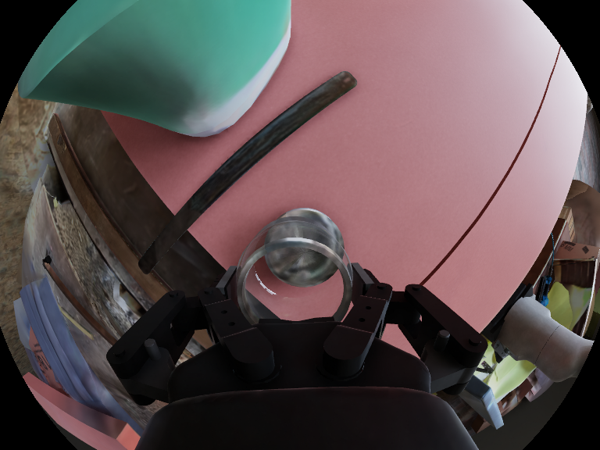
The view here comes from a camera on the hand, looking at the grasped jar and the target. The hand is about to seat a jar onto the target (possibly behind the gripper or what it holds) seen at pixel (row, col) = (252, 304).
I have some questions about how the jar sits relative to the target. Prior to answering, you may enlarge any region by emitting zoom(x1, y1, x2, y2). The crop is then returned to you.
zoom(200, 190, 350, 340)
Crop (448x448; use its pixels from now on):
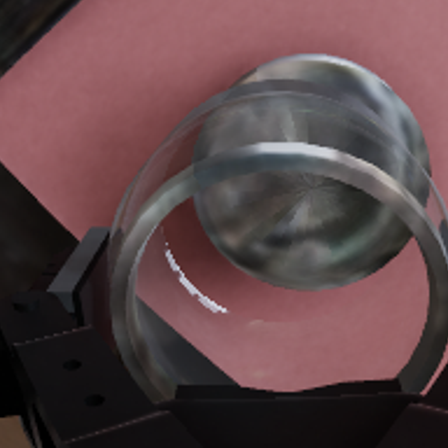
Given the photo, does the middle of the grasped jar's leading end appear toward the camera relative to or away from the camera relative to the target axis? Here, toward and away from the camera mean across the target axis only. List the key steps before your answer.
Leading end at (282,214), target at (310,186)
Gap along the axis ≈ 3.6 mm
Pushed straight on, it lands at (282,209)
Its miss has a component of 22.8 px away from the camera
Scale that way ≈ 3.38 px/mm
Offset = 22.8 / 3.38 = 6.7 mm
Answer: Away
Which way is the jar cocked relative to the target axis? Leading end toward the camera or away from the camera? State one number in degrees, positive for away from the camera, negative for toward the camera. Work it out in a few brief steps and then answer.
Leading end at (282,214)
50 mm back along its center line: (282,292)
If it were straight, that would be at (278,295)
The difference has a component of 2.7 px toward the camera
At about 4.33 px/mm, that's 2.7 / 4.33 = 0.6 mm
Its rear end leans asin(0.6 / 50) = 1° that way, so its leading end points away from the camera
Answer: 1
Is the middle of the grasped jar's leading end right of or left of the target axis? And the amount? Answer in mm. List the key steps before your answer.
Leading end at (282,214), target at (310,186)
Gap along the axis ≈ 3.6 mm
Pushed straight on, it lands at (282,209)
Its miss has a component of 28.6 px left
Scale that way ≈ 3.57 px/mm
Offset = 28.6 / 3.57 = 8.0 mm
Answer: 8.0 mm left
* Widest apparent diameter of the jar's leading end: 255 px
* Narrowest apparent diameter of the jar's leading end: 240 px
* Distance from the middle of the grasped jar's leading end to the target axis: 10.5 mm
